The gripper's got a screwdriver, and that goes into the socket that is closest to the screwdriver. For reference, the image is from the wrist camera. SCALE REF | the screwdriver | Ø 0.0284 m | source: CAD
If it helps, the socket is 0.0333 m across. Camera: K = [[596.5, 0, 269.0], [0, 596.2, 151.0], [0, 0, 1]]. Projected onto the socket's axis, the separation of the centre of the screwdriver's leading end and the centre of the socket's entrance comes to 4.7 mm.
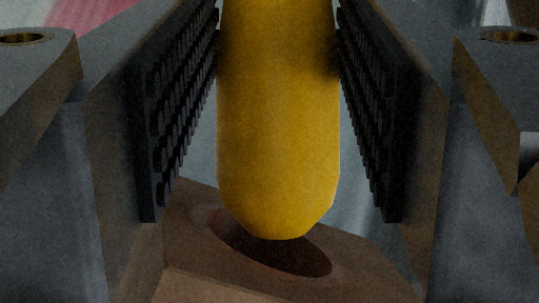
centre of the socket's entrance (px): [269, 240]
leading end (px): [278, 229]
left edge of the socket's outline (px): [206, 212]
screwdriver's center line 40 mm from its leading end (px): [275, 57]
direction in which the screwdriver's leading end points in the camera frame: [0.02, 0.98, 0.21]
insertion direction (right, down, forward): [-0.38, 0.91, 0.18]
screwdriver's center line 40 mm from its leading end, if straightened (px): [347, 71]
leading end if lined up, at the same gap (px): [276, 223]
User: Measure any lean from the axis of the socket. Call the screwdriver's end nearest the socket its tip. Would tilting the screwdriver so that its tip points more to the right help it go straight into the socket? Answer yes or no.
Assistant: no
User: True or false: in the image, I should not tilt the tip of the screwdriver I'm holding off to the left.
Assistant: False
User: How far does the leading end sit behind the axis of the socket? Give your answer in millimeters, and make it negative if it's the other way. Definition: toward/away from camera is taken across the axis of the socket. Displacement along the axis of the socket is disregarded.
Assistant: -4.0
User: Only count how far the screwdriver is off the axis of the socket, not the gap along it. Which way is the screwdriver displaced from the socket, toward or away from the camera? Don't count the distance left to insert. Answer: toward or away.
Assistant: toward
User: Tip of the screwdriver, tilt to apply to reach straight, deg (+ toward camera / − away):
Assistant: 5°
